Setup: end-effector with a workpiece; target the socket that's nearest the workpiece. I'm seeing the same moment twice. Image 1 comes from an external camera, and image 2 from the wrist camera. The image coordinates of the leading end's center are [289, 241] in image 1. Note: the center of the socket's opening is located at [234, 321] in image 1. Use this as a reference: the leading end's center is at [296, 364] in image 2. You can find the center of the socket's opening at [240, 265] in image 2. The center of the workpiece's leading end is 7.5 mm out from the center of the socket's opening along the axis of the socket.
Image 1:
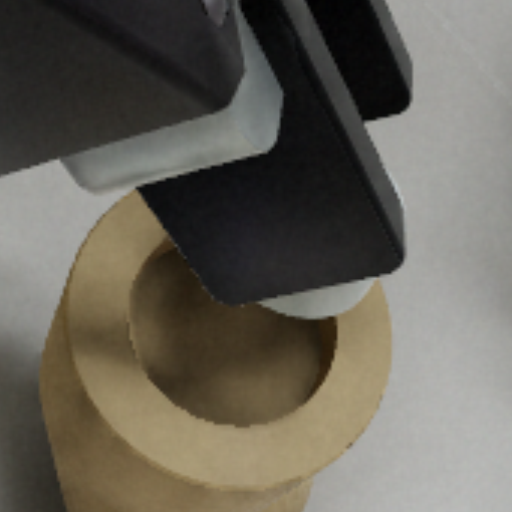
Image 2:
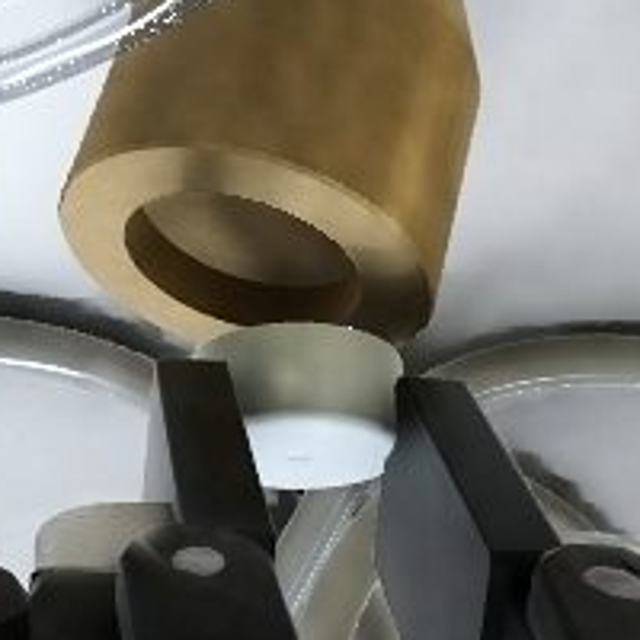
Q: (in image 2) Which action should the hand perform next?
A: Swing the workpiece's tail end 15.5° left and 4.1° to the near side, pivoting on its leading end. Move the workpiece 8.4 mm left and 3.4 mm to the near side. Then push it straight in.
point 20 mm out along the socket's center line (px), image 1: [282, 259]
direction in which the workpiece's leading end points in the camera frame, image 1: [-0.43, 0.51, 0.75]
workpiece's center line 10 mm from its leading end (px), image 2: [298, 456]
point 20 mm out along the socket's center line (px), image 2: [190, 431]
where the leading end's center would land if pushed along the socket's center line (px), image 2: [312, 303]
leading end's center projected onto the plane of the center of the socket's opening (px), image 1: [271, 264]
